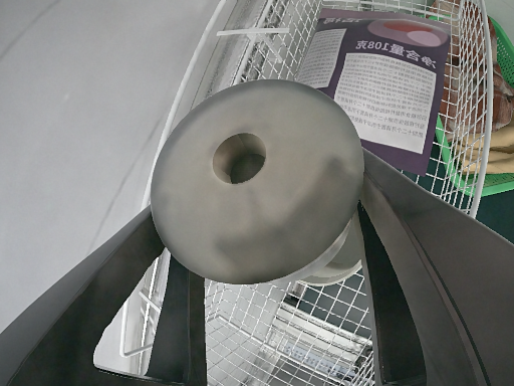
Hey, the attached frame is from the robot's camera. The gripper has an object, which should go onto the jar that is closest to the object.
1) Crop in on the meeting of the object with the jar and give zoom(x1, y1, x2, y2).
zoom(150, 30, 460, 340)
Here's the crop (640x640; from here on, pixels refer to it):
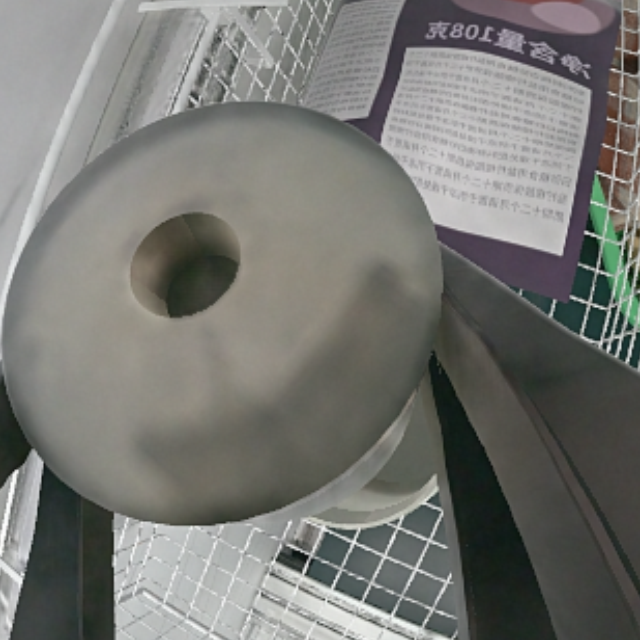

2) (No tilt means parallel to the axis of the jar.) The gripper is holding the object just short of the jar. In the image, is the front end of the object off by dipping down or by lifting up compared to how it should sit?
down

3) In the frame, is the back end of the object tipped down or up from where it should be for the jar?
up

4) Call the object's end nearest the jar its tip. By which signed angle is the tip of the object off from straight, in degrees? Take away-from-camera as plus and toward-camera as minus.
+11°

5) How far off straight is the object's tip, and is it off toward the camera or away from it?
11°, away from the camera

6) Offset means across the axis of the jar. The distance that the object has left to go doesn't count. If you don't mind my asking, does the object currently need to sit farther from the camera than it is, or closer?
closer

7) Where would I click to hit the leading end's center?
(263, 368)

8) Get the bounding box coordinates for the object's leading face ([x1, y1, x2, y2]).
[127, 237, 417, 524]

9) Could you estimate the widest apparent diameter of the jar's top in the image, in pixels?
224

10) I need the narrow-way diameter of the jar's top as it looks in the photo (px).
214

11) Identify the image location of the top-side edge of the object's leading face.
(262, 238)

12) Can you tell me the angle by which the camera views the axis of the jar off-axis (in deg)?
14

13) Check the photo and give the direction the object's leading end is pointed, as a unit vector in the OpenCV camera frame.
[0.30, 0.35, 0.89]

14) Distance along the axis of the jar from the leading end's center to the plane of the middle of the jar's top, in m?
Can't tell exactly when looking along the axis: probably 0.0180 to 0.0300 m. A side view would help.

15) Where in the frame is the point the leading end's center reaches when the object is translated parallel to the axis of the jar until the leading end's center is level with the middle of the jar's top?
(309, 372)
